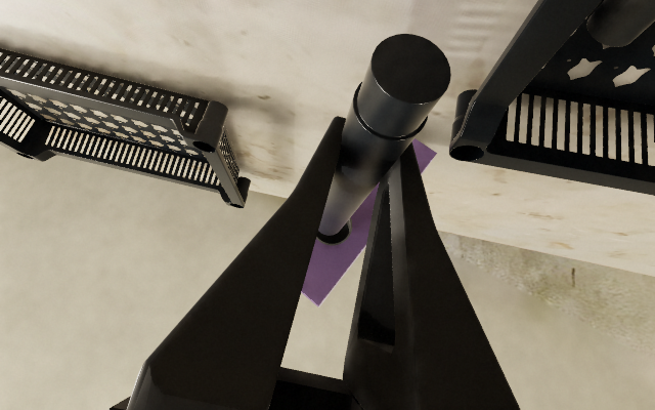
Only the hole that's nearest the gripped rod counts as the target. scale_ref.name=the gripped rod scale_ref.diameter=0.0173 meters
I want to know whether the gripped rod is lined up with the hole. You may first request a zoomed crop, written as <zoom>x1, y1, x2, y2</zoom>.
<zoom>280, 160, 390, 270</zoom>
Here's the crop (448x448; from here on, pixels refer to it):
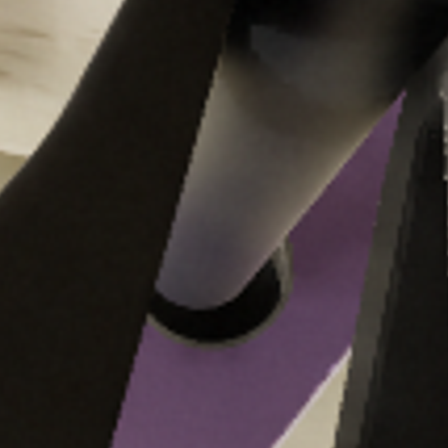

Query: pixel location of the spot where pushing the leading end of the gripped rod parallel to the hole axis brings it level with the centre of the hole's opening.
(198, 261)

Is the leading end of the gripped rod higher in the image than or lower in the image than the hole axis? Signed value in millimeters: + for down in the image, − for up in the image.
-0.8

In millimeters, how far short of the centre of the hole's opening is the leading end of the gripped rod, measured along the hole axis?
Can't tell exactly when looking along the axis: roughly 0 to 13 mm. A side view would settle it.

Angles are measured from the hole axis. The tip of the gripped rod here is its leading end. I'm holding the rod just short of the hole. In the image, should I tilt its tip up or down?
Down

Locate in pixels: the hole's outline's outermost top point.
(210, 192)

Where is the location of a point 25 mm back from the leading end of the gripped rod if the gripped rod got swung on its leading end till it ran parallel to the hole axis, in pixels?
(197, 199)

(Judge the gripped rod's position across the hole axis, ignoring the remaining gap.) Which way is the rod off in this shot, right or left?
It's off to the left.

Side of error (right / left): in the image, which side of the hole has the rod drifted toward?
Left

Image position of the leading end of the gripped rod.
(198, 250)

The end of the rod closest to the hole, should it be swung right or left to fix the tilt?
It should be swung right.

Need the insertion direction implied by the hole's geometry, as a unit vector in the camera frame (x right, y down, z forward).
[0.01, 0.31, 0.95]

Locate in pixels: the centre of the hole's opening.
(210, 266)

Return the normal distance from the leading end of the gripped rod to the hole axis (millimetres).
2.0
